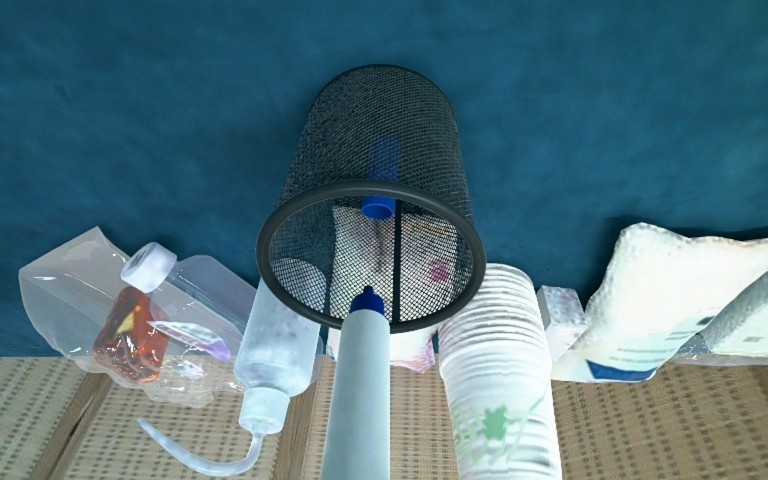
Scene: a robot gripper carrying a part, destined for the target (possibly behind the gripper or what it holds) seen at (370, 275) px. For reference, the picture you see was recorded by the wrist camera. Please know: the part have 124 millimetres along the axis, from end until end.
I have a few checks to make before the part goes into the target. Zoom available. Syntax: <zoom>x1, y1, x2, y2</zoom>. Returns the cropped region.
<zoom>90, 60, 510, 480</zoom>
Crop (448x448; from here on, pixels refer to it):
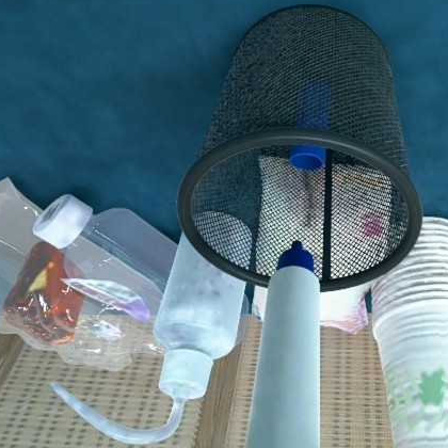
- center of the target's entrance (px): (298, 229)
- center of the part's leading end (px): (297, 244)
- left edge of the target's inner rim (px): (187, 220)
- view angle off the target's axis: 51°
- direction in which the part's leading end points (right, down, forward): [0.01, -0.49, 0.87]
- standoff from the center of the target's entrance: 3.2 mm
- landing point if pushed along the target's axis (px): (297, 237)
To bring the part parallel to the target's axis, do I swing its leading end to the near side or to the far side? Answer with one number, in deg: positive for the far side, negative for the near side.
-17
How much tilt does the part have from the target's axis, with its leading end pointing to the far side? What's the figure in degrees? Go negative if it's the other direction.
+17
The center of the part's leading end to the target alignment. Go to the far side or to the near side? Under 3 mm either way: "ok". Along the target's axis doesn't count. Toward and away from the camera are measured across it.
near side
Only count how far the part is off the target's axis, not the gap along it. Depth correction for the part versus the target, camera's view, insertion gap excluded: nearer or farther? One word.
nearer
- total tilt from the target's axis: 17°
